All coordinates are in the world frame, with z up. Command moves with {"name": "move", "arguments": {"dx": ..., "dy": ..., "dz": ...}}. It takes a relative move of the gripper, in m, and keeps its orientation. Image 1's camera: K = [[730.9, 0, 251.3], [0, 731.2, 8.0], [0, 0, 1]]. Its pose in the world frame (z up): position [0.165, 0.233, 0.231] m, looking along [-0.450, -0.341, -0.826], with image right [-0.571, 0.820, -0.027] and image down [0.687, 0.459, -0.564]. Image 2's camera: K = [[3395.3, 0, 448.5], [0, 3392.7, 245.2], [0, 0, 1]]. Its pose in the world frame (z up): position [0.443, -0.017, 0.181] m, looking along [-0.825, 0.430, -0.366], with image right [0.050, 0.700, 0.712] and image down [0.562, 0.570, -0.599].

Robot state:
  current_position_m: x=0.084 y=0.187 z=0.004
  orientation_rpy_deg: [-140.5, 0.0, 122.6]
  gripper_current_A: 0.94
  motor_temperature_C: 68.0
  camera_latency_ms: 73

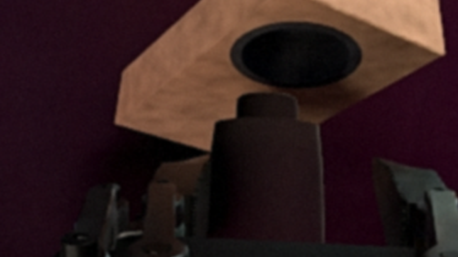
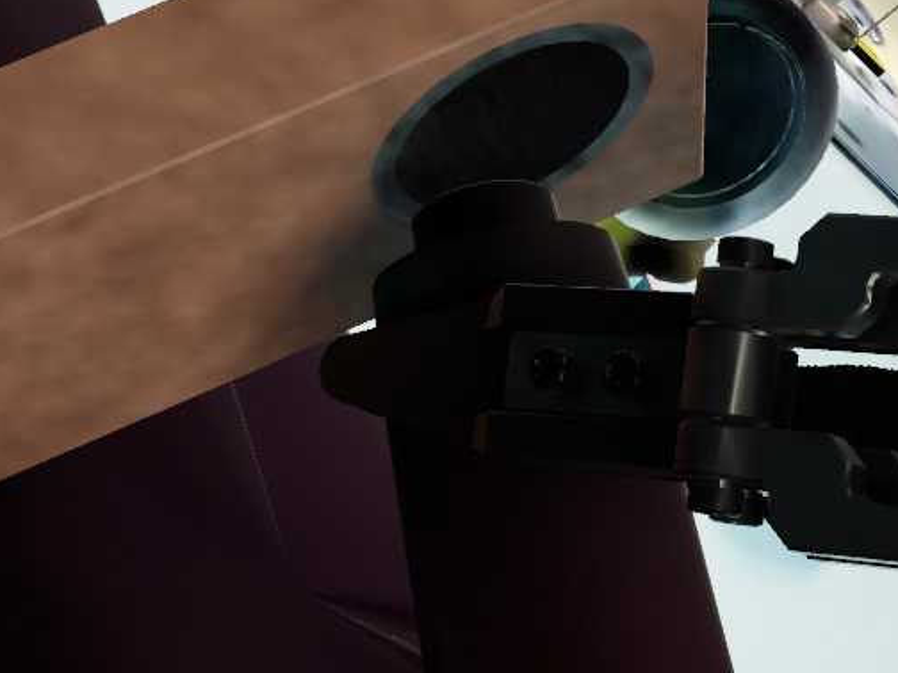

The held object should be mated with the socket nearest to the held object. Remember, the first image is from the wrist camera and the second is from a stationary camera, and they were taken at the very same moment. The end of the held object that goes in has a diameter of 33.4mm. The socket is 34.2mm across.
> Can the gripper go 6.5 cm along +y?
{"name": "move", "arguments": {"dx": 0.000, "dy": 0.065, "dz": 0.000}}
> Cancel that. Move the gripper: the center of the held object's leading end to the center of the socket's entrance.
{"name": "move", "arguments": {"dx": -0.014, "dy": 0.001, "dz": 0.006}}
